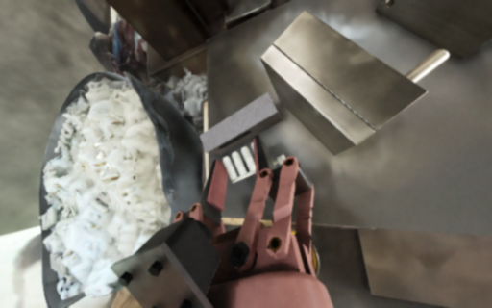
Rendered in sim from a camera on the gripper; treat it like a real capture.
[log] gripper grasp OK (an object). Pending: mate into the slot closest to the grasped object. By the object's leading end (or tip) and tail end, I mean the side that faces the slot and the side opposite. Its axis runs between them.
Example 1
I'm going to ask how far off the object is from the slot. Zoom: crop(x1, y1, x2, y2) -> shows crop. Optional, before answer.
crop(170, 100, 280, 210)
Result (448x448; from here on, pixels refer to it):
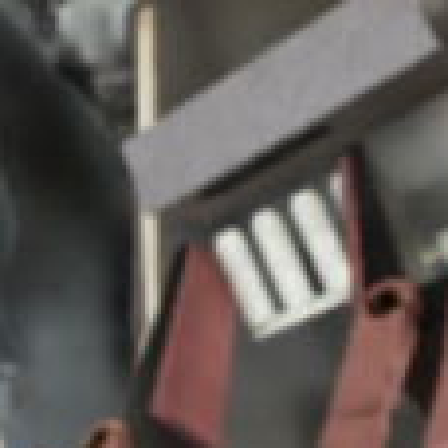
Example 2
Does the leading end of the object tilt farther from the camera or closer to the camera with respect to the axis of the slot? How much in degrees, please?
4° closer
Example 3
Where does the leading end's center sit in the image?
(281, 204)
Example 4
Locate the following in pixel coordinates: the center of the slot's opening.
(263, 163)
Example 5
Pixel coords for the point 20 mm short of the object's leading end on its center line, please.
(310, 269)
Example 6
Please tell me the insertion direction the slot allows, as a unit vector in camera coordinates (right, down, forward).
[-0.39, -0.90, 0.21]
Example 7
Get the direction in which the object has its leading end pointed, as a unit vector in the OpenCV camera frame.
[-0.40, -0.91, 0.15]
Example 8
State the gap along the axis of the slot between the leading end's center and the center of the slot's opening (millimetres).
20.0
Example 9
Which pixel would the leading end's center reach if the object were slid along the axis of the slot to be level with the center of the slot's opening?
(255, 142)
